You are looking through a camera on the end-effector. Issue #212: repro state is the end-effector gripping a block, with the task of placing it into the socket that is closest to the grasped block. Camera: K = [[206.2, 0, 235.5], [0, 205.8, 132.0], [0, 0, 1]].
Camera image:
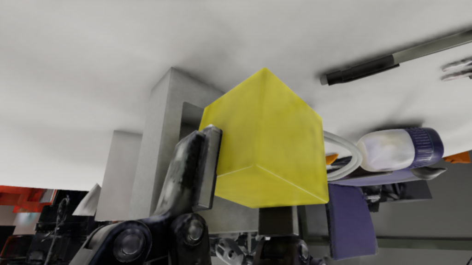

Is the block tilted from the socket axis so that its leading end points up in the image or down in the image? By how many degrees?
0°

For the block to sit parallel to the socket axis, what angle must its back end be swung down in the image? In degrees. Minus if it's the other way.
0

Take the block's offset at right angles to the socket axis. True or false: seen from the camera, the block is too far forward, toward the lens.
True

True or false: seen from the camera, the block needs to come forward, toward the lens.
False

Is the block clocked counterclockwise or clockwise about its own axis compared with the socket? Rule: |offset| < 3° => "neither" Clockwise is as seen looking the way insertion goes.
clockwise
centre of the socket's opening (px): (212, 143)
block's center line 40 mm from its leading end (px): (280, 140)
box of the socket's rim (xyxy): [174, 100, 239, 183]
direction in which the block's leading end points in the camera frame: [-0.66, 0.30, 0.69]
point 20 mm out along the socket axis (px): (230, 136)
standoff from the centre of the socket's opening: 18.7 mm
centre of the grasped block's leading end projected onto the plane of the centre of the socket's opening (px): (210, 164)
